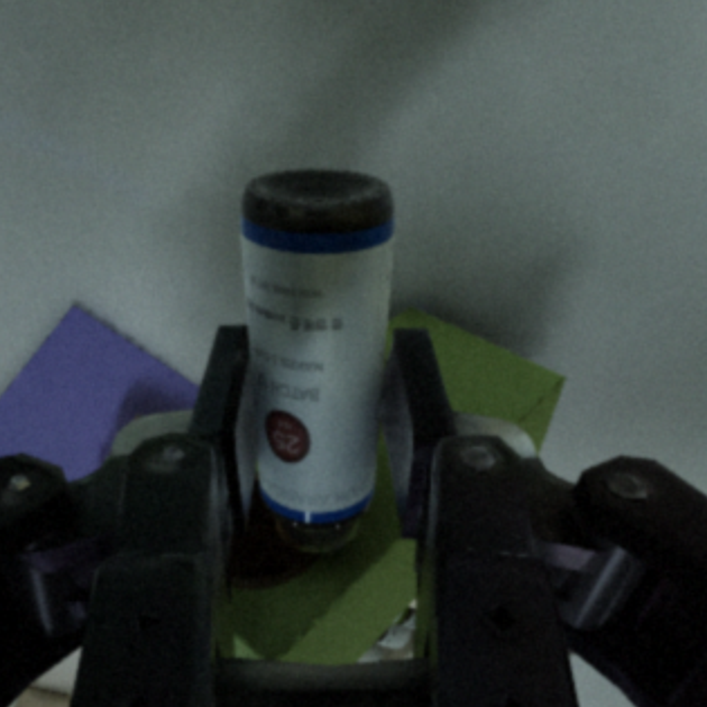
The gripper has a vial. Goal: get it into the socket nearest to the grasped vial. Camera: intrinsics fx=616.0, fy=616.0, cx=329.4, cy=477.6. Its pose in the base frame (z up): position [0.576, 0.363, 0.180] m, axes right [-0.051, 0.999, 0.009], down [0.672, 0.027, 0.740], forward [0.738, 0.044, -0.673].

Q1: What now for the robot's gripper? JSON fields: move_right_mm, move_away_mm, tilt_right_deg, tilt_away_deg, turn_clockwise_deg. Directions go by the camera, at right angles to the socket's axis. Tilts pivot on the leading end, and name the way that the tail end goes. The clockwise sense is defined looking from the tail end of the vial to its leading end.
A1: {"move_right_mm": -13.9, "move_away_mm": 4.5, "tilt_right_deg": -2, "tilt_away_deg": -9, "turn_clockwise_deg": 0}

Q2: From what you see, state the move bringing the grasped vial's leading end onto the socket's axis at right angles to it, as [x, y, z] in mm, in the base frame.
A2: [0.8, -14.3, -3.0]

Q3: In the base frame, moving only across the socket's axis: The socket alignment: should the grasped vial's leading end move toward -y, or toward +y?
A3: -y

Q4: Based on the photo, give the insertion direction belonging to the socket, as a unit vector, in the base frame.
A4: [1.00, 0.05, 0.00]

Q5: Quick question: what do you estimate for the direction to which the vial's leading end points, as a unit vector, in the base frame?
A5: [0.99, 0.04, 0.15]
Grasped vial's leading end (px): (317, 523)
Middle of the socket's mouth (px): (256, 526)
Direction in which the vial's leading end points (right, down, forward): [-0.01, 0.78, 0.63]
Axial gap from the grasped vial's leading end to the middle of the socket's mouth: 5 mm
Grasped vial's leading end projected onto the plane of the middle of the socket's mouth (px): (317, 535)
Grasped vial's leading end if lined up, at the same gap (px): (254, 513)
